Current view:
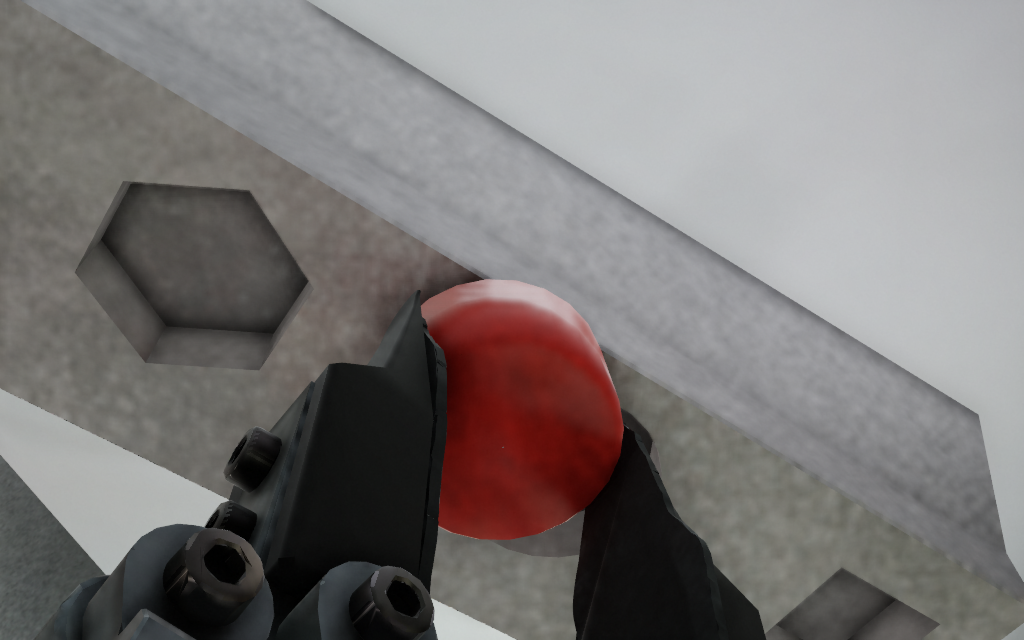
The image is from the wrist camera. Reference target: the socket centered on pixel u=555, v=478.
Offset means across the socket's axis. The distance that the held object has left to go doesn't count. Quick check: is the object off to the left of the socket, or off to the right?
It's off to the left.

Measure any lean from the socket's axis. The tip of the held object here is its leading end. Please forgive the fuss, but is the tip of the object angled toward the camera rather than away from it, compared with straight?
No

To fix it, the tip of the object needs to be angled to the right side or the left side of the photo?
It needs to be angled to the right side.

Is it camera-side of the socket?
Yes.

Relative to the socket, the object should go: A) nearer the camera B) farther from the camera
B

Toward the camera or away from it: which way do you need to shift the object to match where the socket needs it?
Away
